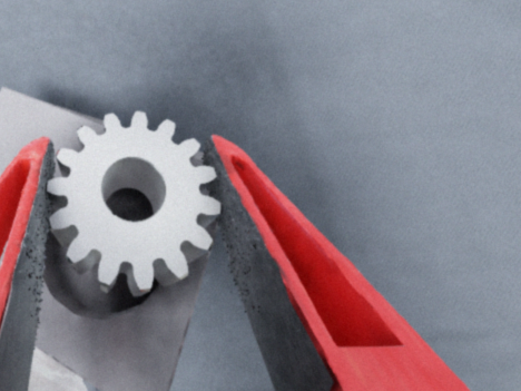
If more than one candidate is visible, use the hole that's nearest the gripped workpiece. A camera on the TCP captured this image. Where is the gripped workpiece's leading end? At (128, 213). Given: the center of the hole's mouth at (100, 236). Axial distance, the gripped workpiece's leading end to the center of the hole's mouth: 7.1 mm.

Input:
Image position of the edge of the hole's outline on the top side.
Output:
(101, 167)
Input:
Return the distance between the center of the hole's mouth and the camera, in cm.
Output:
12.1 cm
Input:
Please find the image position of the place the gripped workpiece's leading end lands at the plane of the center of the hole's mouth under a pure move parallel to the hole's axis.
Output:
(131, 215)
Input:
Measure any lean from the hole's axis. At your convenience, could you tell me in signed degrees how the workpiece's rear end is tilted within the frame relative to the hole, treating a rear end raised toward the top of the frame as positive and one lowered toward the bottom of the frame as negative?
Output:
+7°
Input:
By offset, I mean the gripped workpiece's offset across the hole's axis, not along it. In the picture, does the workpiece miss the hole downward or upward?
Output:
It misses upward in the picture.
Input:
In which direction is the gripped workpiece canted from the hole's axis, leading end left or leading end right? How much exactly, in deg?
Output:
left, 12 degrees
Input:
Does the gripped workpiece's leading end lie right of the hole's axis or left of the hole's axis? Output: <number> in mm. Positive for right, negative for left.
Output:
10
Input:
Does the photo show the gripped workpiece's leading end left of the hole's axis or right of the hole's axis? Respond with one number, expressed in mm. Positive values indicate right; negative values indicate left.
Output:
10
